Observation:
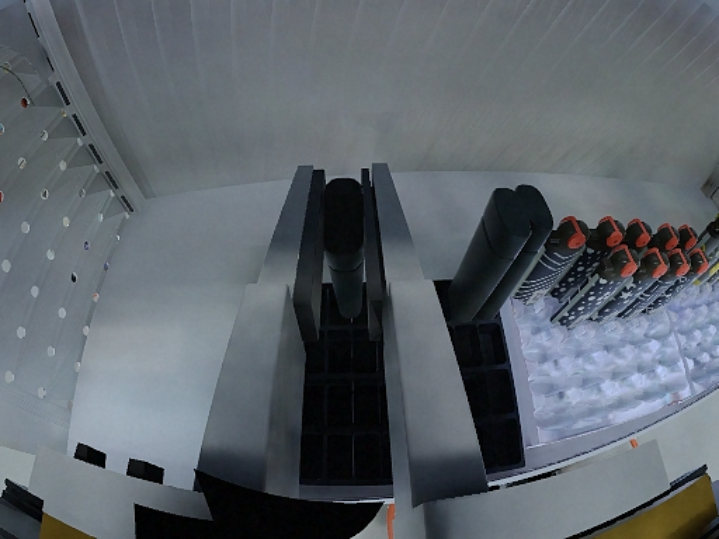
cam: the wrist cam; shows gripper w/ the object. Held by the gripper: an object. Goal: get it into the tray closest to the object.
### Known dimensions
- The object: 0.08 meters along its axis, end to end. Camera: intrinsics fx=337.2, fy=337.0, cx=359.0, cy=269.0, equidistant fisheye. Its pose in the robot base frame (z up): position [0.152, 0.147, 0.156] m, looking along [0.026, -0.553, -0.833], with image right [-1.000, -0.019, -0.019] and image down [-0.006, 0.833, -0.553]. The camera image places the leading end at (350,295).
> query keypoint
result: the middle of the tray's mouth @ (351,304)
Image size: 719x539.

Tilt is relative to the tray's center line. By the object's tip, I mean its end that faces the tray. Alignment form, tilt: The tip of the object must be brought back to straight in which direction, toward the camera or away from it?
The tip must be brought back 14° toward the camera.
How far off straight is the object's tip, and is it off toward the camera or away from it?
14°, away from the camera
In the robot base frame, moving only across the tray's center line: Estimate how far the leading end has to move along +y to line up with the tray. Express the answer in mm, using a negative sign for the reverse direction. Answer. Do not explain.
3.0
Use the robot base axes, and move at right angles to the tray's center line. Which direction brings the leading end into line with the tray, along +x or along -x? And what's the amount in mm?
-x, 0.7 mm
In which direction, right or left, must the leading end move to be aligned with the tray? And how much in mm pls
right, 0.4 mm
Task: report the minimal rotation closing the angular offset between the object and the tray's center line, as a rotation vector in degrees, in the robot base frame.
[14, 2, 0]
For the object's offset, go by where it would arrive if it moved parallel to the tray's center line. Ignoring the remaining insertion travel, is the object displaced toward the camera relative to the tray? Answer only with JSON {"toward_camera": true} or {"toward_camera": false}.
{"toward_camera": false}
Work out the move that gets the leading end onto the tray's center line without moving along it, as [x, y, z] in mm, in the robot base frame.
[-0.7, 3.0, 0.0]
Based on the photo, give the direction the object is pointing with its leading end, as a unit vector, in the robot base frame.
[0.03, -0.25, -0.97]
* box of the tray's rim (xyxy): [251, 282, 453, 325]
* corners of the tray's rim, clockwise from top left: (257,287), (447,282), (453,321), (251,325)
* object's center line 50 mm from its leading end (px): (346,256)
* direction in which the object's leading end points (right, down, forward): [-0.01, 0.33, 0.94]
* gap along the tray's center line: 3.5 mm
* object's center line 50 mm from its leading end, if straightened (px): (343,224)
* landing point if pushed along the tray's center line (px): (350,299)
